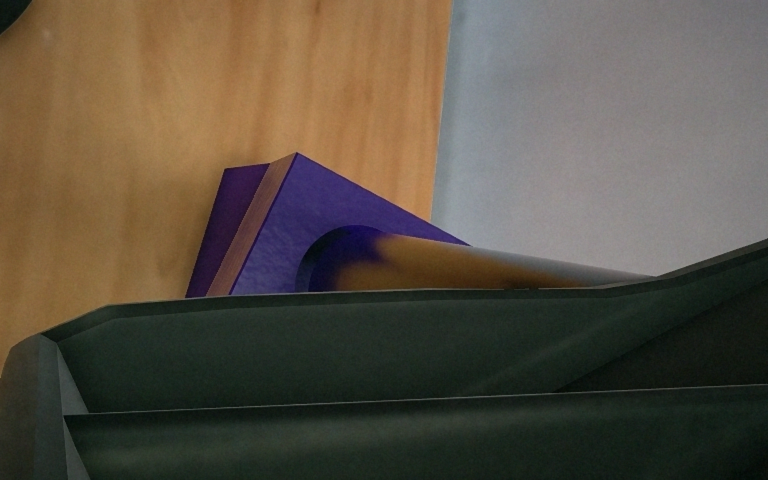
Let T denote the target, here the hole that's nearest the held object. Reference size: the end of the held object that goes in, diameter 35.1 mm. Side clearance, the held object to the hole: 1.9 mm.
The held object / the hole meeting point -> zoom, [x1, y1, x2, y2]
[220, 170, 460, 410]
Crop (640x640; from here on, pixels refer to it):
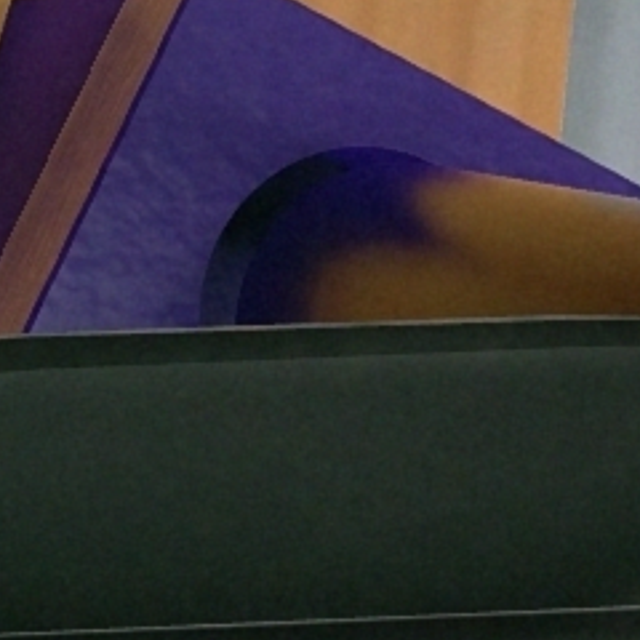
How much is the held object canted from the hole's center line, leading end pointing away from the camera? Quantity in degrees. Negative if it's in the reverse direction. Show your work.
Leading end at [392, 324]
10 mm back along its center line: [422, 337]
If it were straight, that would be at [425, 330]
The difference has a component of 1.6 px towards the camera
At about 9.16 px/mm, that's 1.6 / 9.16 = 0.2 mm
Its rear end leans asin(0.2 / 10) = 1° that way, so its leading end points away from the camera
=> 1
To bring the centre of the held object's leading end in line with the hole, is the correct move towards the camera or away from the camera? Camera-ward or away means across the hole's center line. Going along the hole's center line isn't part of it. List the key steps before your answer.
Leading end at [392, 324], hole at [363, 315]
Gap along the axis ≈ 17.8 mm
Pushed straight in, it lands at [340, 315]
Its miss has a component of 22.4 px towards the camera
Scale that way ≈ 8.25 px/mm
Offset = 22.4 / 8.25 = 2.7 mm
=> Away
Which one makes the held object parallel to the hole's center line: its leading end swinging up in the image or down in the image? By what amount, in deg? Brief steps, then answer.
Leading end at [392, 324]
10 mm back along its center line: [422, 337]
If it were straight, that would be at [425, 330]
The difference has a component of 6.9 px down in the image
At about 9.82 px/mm, that's 6.9 / 9.82 = 0.7 mm
Its rear end leans asin(0.7 / 10) = 4° that way, so its leading end points up in the image
=> 4 degrees down
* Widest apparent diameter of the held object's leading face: 330 px
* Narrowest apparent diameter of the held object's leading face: 309 px
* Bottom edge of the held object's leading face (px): [360, 486]
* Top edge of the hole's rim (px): [393, 149]
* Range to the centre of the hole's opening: 24.2 cm
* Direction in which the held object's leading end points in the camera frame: [-0.33, -0.06, 0.94]
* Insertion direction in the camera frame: [-0.36, 0.00, 0.93]
